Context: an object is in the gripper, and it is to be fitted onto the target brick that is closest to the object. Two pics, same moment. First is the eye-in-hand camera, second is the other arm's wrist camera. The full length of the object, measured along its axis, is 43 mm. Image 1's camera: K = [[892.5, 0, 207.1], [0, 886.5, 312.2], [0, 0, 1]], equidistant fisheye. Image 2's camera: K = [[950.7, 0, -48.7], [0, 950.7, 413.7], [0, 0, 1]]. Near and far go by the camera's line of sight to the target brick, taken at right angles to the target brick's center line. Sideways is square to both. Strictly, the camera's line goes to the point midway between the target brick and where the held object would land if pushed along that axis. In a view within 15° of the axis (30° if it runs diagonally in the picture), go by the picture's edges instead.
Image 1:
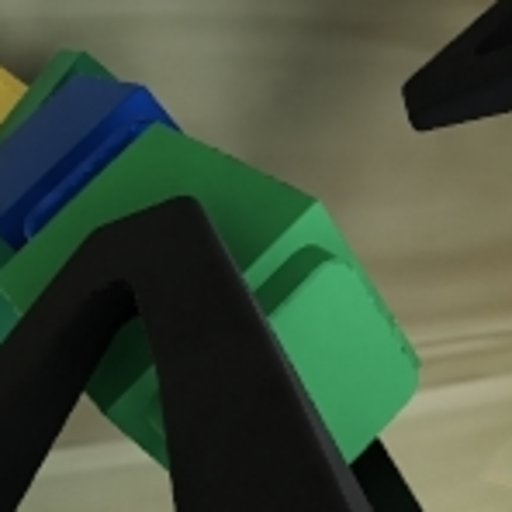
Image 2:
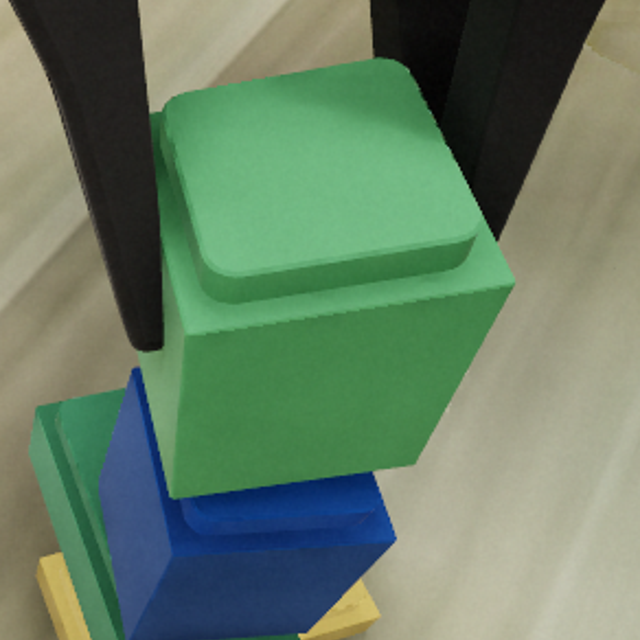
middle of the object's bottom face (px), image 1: (135, 267)
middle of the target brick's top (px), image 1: (142, 232)
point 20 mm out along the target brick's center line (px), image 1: (193, 264)
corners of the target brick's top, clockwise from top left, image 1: (20, 232), (152, 108), (253, 232), (133, 348)
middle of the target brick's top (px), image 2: (267, 432)
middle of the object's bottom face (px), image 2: (261, 384)
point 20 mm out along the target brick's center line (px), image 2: (314, 348)
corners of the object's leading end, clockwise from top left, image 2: (127, 313), (343, 278), (415, 467), (170, 502)
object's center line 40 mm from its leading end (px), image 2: (307, 180)
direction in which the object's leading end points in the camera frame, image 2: [0.15, 0.51, 0.85]
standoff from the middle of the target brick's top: 0.51 cm
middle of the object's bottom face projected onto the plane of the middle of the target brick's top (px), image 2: (250, 404)
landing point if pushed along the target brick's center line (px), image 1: (124, 259)

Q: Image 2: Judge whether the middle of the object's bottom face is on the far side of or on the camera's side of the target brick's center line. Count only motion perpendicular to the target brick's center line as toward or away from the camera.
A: far side

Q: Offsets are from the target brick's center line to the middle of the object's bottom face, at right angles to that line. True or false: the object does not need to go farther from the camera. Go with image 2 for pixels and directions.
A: True

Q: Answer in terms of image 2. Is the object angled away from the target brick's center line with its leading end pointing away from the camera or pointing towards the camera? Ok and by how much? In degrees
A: away, 6°

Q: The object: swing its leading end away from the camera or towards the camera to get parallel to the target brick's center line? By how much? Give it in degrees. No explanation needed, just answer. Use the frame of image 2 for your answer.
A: towards, 6°

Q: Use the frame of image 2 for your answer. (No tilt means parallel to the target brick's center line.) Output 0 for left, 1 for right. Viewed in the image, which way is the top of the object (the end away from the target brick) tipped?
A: 0

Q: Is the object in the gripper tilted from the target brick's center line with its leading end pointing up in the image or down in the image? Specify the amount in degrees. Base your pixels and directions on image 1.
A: up, 7°

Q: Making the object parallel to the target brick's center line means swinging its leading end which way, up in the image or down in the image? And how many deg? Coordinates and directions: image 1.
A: down, 7°
